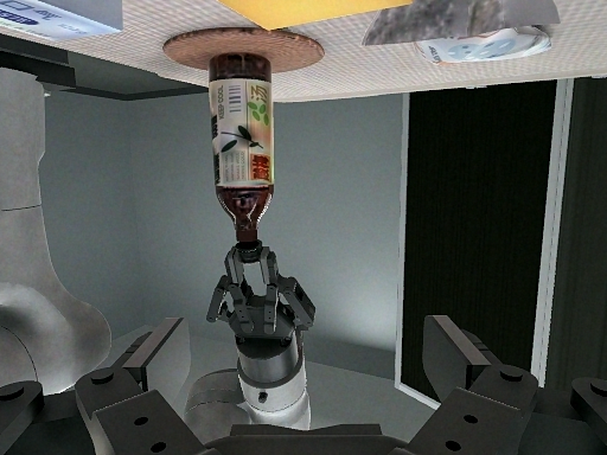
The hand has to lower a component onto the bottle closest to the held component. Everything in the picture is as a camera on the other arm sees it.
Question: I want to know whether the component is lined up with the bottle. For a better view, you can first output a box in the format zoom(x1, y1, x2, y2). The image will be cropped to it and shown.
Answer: zoom(200, 220, 320, 340)
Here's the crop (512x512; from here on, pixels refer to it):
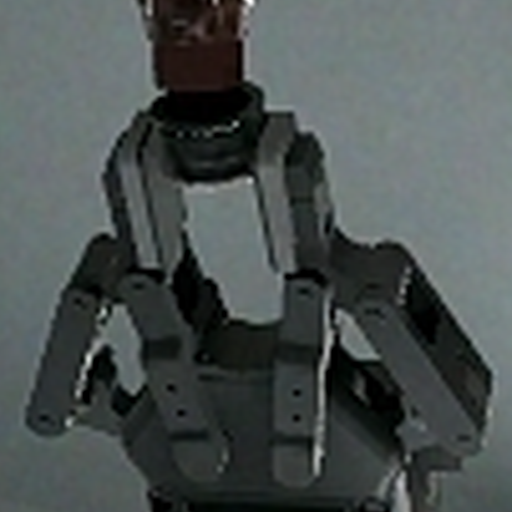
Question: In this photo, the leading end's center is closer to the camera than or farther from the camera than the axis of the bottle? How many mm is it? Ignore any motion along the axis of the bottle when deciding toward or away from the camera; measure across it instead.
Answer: Hard to tell from this view: somewhere between 11.0 mm closer and 17.0 mm farther. A closer look or another angle would help.
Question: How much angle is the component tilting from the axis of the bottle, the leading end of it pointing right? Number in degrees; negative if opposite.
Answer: -5
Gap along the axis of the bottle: 4.7 mm
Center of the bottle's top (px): x=198, y=83
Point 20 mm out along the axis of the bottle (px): x=201, y=159
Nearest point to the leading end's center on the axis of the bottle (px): x=199, y=101
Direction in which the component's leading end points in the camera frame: [-0.07, -0.92, -0.38]
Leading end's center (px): x=207, y=103
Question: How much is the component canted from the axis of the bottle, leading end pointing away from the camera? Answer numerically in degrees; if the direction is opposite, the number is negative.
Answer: -12
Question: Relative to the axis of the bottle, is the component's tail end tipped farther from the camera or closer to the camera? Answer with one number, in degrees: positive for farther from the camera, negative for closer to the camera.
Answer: 12
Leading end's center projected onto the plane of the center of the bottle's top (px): x=206, y=85
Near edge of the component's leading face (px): x=209, y=127
